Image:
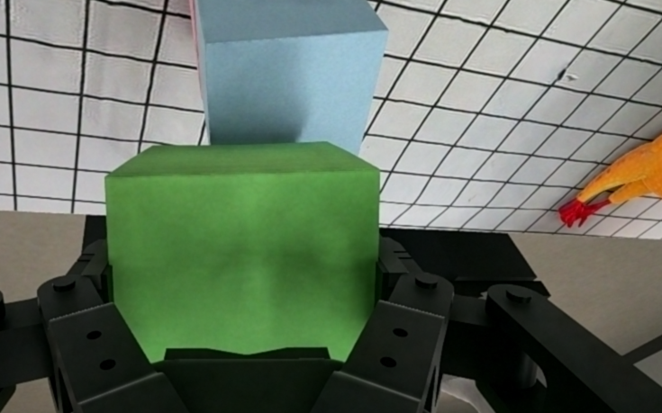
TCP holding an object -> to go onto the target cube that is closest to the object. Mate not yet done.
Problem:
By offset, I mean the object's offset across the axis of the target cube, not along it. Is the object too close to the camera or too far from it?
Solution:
Too far
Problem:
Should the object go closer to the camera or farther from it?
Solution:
Closer
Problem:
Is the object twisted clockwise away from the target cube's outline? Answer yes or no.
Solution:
Yes
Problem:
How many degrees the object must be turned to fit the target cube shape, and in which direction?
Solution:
2° counterclockwise
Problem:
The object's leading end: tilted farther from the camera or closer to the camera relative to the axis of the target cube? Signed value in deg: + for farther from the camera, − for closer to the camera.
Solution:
37
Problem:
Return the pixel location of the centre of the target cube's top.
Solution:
[291, 113]
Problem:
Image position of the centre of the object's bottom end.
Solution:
[241, 225]
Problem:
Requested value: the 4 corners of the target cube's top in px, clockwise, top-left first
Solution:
[202, 45], [391, 29], [358, 164], [212, 180]
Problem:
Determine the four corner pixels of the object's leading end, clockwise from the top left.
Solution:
[151, 144], [327, 140], [326, 301], [159, 305]
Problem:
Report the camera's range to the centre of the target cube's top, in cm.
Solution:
19.6 cm
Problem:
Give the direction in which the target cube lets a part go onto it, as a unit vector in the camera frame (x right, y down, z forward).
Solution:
[-0.14, -0.70, 0.70]
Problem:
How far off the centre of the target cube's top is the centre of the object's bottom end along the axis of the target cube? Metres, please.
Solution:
0.0307 m
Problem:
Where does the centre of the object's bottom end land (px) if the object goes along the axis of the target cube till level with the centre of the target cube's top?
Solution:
[232, 173]
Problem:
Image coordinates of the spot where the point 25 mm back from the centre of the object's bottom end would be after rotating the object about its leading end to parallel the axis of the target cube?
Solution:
[250, 277]
